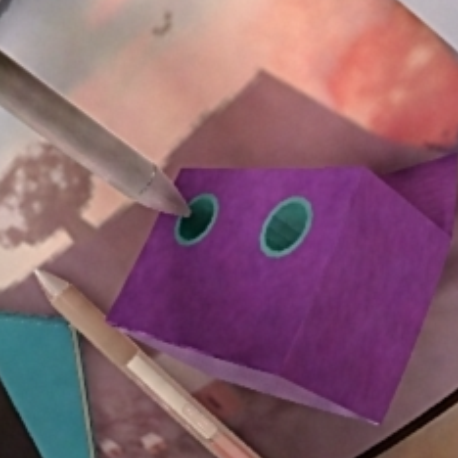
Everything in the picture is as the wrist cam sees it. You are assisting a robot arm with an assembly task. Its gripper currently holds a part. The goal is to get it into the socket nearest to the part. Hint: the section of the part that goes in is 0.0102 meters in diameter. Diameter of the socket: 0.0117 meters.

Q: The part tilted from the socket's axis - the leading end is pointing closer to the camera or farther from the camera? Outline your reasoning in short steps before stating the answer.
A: Leading end at [189, 214]
50 mm back along its center line: [39, 107]
If it were straight, that would be at [39, 116]
The difference has a component of 5.4 px farther from the camera
At about 1.77 px/mm, that's 5.4 / 1.77 = 3.1 mm
Its back end leans asin(3.1 / 50) = 4° that way, so its leading end points closer to the camera
Final answer: Closer

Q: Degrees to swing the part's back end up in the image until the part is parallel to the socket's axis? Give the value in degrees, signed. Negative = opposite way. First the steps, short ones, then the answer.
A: Leading end at [189, 214]
50 mm back along its center line: [39, 107]
If it were straight, that would be at [39, 116]
The difference has a component of 7.0 px up in the image
At about 4.51 px/mm, that's 7.0 / 4.51 = 1.6 mm
Its back end leans asin(1.6 / 50) = 2° that way, so its leading end points down in the image
Final answer: -2
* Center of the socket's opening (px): [196, 219]
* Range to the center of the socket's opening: 20.9 cm
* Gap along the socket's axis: 2.6 mm
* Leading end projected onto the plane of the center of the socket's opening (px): [195, 218]
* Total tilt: 4°
